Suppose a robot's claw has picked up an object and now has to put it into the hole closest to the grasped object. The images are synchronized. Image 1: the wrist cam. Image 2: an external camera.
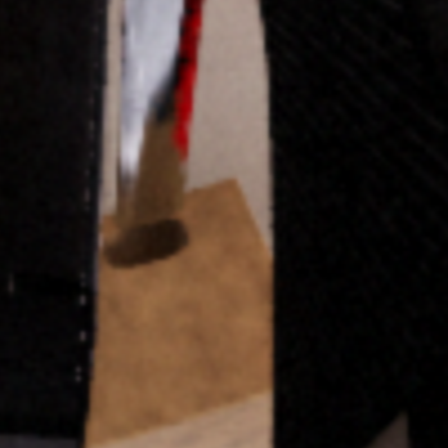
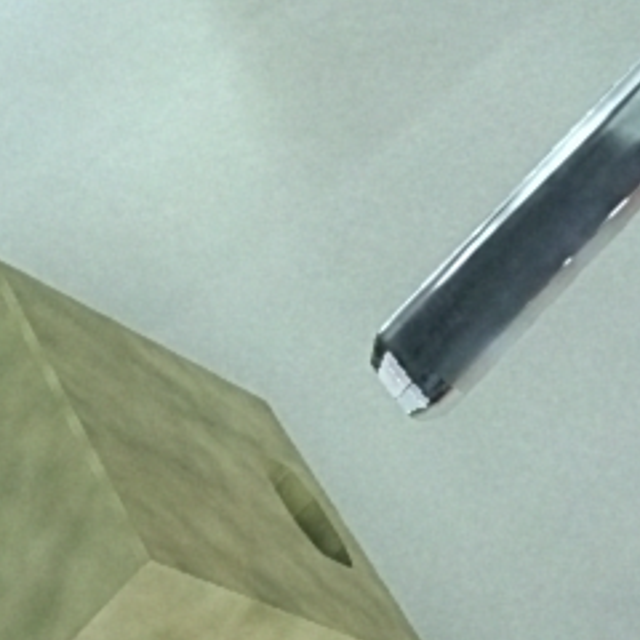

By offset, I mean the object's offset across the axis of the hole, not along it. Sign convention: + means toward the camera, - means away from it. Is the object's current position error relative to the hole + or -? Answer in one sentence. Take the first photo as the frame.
The error is +.
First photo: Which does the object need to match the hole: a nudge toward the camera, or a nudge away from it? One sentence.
It needs a nudge away from the camera.
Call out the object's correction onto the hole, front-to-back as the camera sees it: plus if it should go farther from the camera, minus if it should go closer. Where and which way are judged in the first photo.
+1.8 mm
